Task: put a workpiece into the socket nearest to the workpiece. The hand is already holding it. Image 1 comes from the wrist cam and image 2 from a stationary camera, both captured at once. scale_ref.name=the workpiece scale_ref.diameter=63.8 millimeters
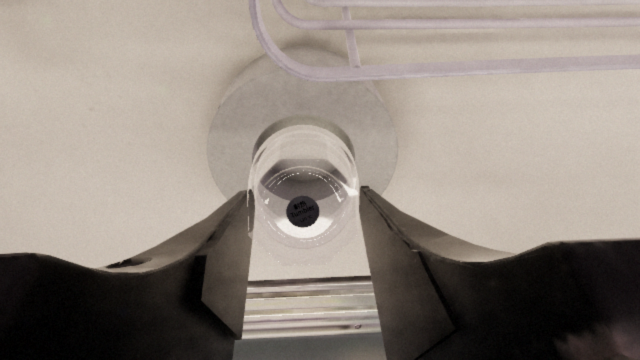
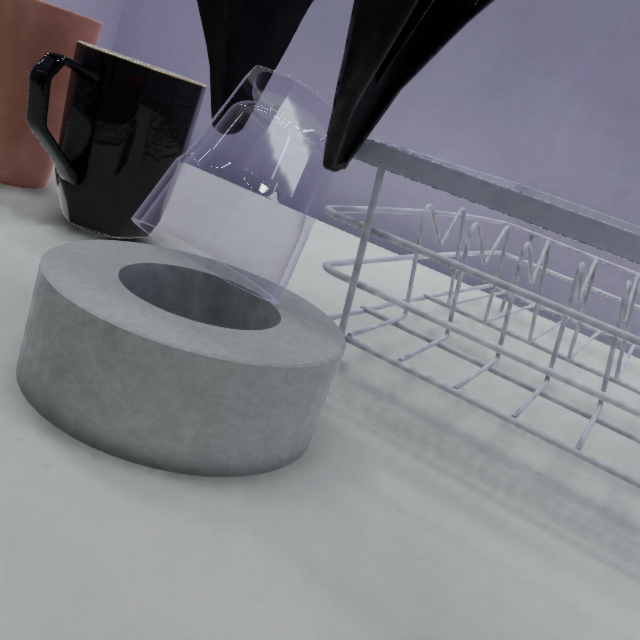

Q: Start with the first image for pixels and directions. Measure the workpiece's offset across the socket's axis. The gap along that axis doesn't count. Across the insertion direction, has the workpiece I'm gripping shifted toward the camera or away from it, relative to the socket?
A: It has shifted away from the camera.
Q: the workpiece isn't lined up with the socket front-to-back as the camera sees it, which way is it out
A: back, away from the camera
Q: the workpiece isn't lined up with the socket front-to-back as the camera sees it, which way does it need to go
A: forward, toward the camera
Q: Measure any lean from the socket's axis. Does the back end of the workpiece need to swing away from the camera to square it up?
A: Yes
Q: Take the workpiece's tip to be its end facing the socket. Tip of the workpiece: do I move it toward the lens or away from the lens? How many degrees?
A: Toward the lens, 23°
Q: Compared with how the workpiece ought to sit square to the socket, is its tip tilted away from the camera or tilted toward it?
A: Away from the camera
